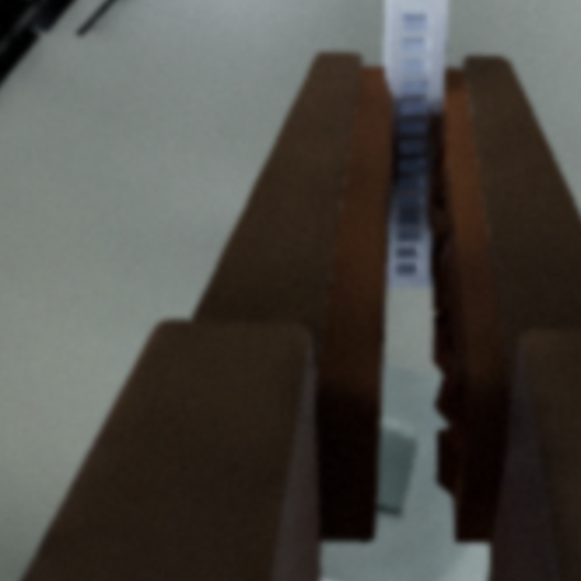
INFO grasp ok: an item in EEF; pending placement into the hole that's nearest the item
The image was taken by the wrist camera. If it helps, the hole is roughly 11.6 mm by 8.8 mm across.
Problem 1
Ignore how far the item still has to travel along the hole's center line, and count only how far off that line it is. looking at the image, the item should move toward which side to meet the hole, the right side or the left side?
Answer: the left side

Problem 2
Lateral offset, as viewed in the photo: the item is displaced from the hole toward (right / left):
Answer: Right

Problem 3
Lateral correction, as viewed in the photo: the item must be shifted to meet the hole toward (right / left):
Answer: Left

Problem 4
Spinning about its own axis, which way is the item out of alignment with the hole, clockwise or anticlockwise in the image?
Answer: It's out anticlockwise.

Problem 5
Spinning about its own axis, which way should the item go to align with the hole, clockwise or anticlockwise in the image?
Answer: It should go clockwise.
